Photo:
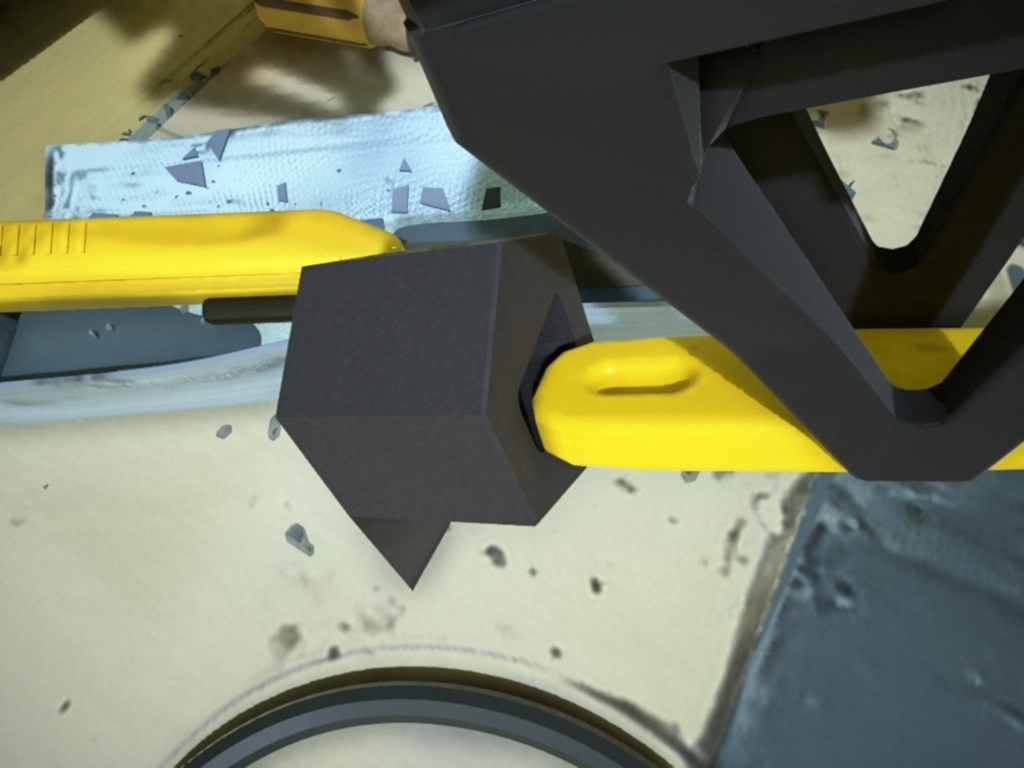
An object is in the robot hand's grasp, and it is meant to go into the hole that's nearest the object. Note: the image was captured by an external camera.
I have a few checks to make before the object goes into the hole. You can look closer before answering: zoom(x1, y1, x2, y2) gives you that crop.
zoom(400, 280, 800, 680)
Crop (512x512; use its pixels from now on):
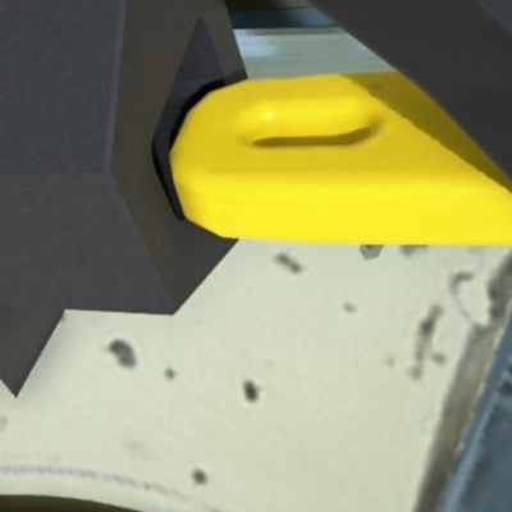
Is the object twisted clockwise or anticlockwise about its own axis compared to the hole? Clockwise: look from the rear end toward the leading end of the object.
Clockwise
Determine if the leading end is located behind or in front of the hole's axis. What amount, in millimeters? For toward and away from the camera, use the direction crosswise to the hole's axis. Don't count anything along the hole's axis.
In front, 5 mm
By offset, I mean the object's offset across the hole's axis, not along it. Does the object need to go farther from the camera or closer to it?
Farther from the camera, by 5 mm.
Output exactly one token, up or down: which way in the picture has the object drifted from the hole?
down
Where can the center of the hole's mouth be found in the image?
(192, 116)
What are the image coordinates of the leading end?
(183, 155)
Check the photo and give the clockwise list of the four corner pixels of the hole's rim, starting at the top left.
(201, 9), (228, 88), (181, 231), (146, 151)
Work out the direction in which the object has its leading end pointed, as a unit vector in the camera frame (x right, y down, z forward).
[-0.91, 0.02, 0.41]
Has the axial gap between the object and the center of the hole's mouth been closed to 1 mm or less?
Yes
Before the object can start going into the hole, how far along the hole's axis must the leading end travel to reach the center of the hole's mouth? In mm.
0 mm
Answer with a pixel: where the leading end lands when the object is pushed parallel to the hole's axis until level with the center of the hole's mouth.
(180, 155)
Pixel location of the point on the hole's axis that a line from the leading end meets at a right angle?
(194, 116)
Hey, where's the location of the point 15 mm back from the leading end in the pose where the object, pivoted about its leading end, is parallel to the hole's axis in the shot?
(294, 153)
